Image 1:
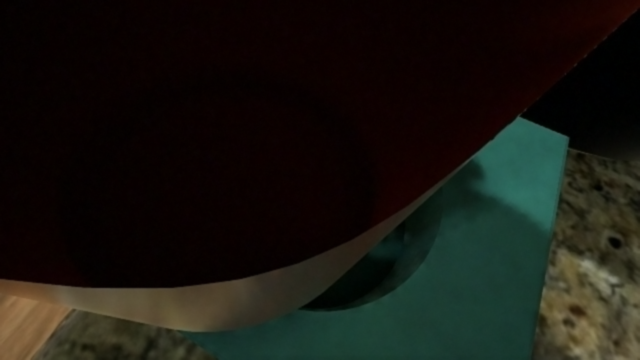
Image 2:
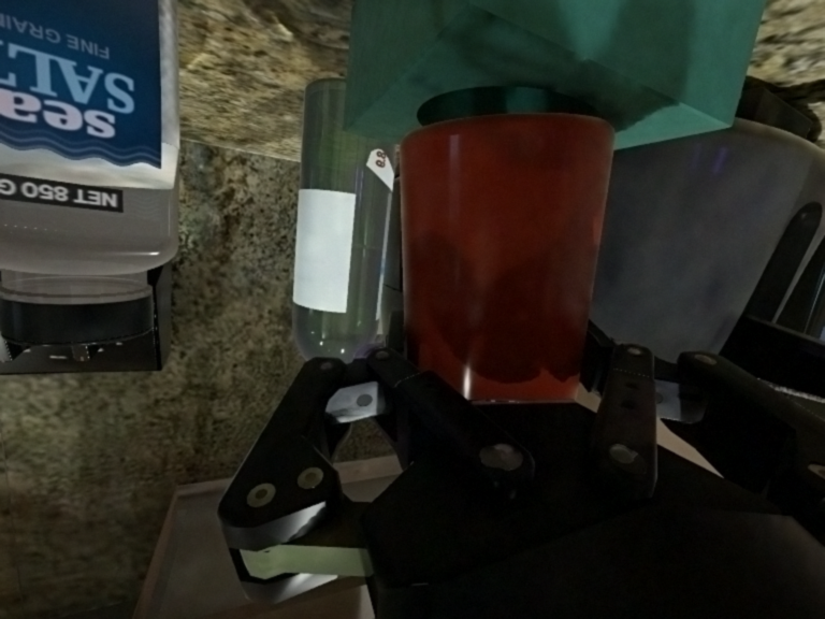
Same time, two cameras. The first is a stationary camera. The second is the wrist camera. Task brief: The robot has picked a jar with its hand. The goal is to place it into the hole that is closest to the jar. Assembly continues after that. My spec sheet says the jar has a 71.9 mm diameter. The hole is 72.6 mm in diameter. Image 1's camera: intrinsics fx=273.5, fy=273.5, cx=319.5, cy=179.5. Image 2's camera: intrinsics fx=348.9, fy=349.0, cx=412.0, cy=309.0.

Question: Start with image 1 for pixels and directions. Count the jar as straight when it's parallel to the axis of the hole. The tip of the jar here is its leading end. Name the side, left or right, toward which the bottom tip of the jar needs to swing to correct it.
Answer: right

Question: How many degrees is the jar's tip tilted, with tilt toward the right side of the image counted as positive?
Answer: -9°

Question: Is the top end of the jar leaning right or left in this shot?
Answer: Right.

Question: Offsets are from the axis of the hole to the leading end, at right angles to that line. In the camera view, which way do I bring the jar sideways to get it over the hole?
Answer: To the right

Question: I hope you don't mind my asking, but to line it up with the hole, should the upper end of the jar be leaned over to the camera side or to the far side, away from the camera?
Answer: Camera side
